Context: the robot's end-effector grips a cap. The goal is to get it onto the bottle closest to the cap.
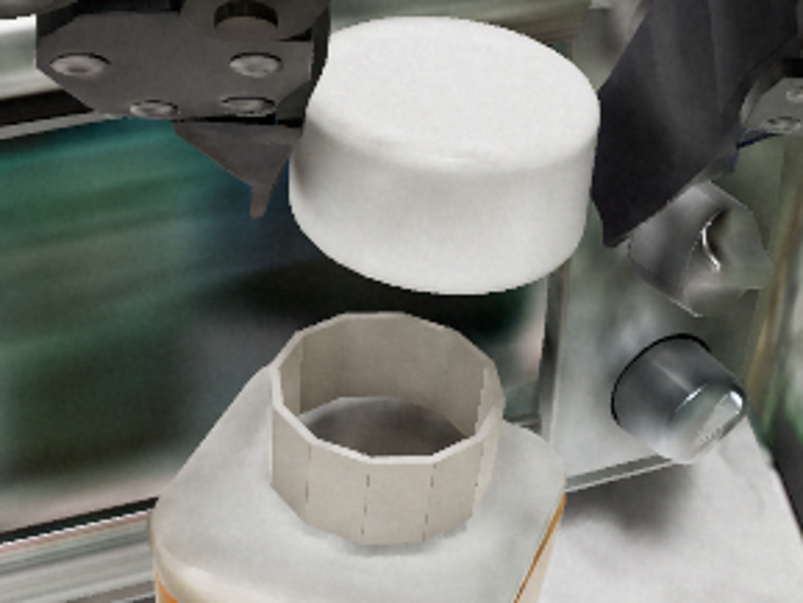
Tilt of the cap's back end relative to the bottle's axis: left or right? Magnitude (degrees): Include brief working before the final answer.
Leading end at (436, 208)
20 mm back along its center line: (451, 85)
If it were straight, that would be at (450, 84)
The difference has a component of 1.5 px right
At about 7.47 px/mm, that's 1.5 / 7.47 = 0.2 mm
Its back end leans asin(0.2 / 20) = 1° that way, so its leading end points left
Answer: right, 1°
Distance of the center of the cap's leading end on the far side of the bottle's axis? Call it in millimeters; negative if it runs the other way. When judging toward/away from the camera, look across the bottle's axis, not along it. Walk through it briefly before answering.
Leading end at (436, 208), bottle at (387, 384)
Gap along the axis ≈ 31.9 mm
Pushed straight on, it lands at (416, 380)
Its miss has a component of 6.9 px away from the camera
Scale that way ≈ 4.12 px/mm
Offset = 6.9 / 4.12 = 1.7 mm
Answer: +1.7
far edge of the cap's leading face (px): (443, 134)
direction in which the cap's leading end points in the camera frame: [0.00, 0.73, 0.69]
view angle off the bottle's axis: 50°
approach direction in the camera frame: [0.00, 0.73, 0.68]
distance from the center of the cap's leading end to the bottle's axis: 4.8 mm
